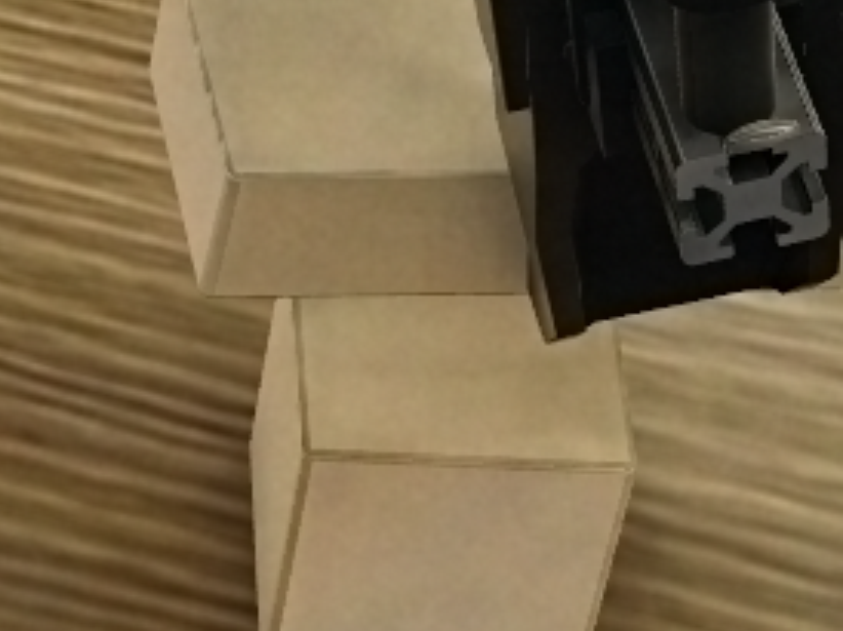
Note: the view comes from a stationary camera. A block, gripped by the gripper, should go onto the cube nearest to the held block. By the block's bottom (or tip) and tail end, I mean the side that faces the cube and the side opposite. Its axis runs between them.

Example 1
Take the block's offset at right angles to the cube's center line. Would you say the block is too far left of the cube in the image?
No

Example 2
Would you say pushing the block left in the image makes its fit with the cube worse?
No

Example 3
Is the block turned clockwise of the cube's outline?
No.

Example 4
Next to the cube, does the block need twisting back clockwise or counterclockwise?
clockwise

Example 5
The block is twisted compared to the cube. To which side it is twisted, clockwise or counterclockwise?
Counterclockwise

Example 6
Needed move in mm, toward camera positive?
-5.4 mm

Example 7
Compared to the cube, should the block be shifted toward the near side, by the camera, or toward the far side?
Toward the far side, 5.4 mm.

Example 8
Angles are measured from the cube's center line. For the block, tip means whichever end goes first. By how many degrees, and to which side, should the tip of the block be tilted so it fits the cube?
3° to the right
